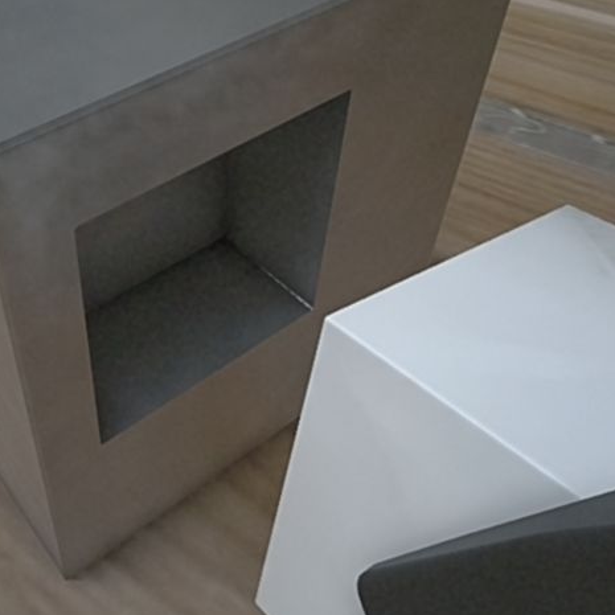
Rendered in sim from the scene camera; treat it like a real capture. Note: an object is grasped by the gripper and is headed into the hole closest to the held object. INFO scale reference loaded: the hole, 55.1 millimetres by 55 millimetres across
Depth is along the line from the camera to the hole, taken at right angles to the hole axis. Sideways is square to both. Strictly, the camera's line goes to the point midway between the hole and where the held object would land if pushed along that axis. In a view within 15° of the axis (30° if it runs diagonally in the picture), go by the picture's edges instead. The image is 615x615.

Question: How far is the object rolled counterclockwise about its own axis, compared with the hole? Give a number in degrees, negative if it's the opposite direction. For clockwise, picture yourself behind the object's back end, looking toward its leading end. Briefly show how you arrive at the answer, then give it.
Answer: Across its leading end, its midline runs from (369, 521) to (461, 251)
Matched to the hole, that would run from (391, 504) to (435, 266)
So it's rolled about 12° clockwise
Answer: -12

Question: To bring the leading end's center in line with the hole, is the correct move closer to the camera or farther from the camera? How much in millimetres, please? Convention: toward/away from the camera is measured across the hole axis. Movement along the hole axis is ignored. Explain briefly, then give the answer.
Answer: Leading end at (410, 402), hole at (219, 277)
Gap along the axis ≈ 37.6 mm
Pushed straight in, it lands at (239, 260)
Its miss has a component of 4.3 px farther from the camera
Scale that way ≈ 2.9 px/mm
Offset = 4.3 / 2.9 = 1.5 mm
Answer: 1.5 mm closer

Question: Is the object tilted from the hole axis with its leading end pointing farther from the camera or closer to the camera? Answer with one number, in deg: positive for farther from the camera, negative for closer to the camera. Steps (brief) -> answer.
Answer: Leading end at (410, 402)
20 mm back along its center line: (537, 495)
If it were straight, that would be at (532, 504)
The difference has a component of 1.5 px closer to the camera
At about 1.01 px/mm, that's 1.5 / 1.01 = 1.5 mm
Its back end leans asin(1.5 / 20) = 4° that way, so its leading end points farther from the camera
Answer: 4

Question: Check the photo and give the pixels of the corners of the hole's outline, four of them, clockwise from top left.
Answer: (73, 228), (352, 88), (313, 308), (100, 445)

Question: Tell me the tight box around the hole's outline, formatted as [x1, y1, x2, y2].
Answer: [73, 88, 352, 445]

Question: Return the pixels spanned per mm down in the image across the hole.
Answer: 5.7

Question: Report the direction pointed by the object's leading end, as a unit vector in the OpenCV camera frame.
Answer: [-0.58, -0.45, 0.68]

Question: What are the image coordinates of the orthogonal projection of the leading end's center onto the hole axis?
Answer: (387, 423)

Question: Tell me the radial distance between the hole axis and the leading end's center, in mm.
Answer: 4.8
